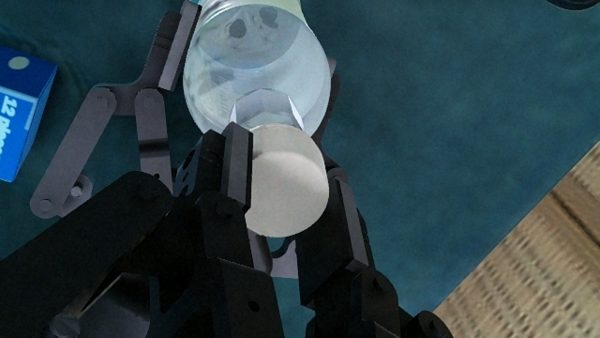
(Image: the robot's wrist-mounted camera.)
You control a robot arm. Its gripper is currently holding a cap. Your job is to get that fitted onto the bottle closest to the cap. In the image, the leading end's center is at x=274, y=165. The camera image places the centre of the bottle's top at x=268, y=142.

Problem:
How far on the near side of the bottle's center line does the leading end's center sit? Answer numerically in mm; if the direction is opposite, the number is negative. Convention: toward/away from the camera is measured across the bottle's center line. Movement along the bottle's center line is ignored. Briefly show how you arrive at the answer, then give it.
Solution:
Leading end at x=274, y=165, bottle at x=268, y=142
Gap along the axis ≈ 9.3 mm
Pushed straight on, it lands at x=271, y=151
Its miss has a component of 8.6 px to the far side
Scale that way ≈ 2.66 px/mm
Offset = 8.6 / 2.66 = 3.2 mm
Answer: -3.2

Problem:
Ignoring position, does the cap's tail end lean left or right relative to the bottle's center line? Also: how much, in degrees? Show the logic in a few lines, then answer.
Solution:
Leading end at x=274, y=165
10 mm back along its center line: x=276, y=181
If it were straight, that would be at x=277, y=181
The difference has a component of 0.7 px left
At about 3.3 px/mm, that's 0.7 / 3.3 = 0.2 mm
Its tail end leans asin(0.2 / 10) = 1° that way, so its leading end points right
Answer: left, 1°
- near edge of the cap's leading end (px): x=266, y=123
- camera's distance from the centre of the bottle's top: 19.8 cm
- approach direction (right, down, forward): [-0.13, -0.51, 0.85]
